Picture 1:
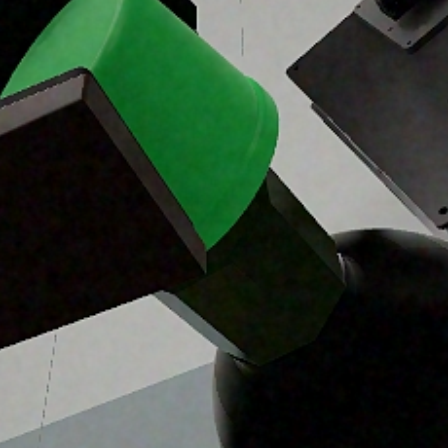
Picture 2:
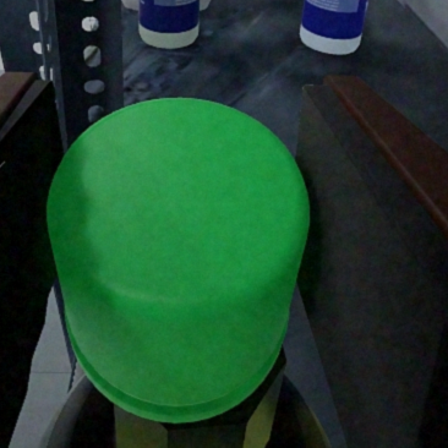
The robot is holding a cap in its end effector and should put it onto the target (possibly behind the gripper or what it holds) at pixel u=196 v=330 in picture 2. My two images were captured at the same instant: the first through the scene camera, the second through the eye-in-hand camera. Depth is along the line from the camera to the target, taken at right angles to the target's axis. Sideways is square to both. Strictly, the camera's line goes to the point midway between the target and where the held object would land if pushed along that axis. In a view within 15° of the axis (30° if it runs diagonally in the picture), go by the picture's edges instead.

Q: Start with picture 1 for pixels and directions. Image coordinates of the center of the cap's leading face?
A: (196, 179)

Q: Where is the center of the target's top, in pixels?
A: (197, 218)

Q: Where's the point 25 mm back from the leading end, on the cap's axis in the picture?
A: (50, 67)

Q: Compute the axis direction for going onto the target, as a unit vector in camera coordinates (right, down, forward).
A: [0.57, 0.51, 0.64]

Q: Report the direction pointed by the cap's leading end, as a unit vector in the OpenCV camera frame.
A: [0.69, 0.46, 0.56]

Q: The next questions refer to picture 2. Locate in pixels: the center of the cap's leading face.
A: (177, 294)

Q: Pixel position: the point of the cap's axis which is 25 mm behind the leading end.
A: (178, 181)

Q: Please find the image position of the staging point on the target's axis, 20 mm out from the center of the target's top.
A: (202, 229)

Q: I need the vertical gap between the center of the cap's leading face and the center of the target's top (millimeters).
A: 4.1 mm

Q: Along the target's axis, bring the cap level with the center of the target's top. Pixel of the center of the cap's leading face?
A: (176, 312)

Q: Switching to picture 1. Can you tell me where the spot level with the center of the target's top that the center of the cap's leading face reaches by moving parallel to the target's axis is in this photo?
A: (213, 196)

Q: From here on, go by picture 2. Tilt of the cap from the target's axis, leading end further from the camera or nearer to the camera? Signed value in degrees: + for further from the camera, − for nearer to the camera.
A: 9.0

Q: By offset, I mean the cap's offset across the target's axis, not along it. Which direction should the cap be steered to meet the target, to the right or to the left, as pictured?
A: It should be steered to the right.

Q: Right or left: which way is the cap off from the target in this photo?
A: It's off to the left.

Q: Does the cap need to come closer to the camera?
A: Yes.

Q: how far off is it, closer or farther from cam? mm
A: farther, 2.5 mm

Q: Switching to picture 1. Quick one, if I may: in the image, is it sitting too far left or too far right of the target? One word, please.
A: right

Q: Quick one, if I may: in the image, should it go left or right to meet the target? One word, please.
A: left
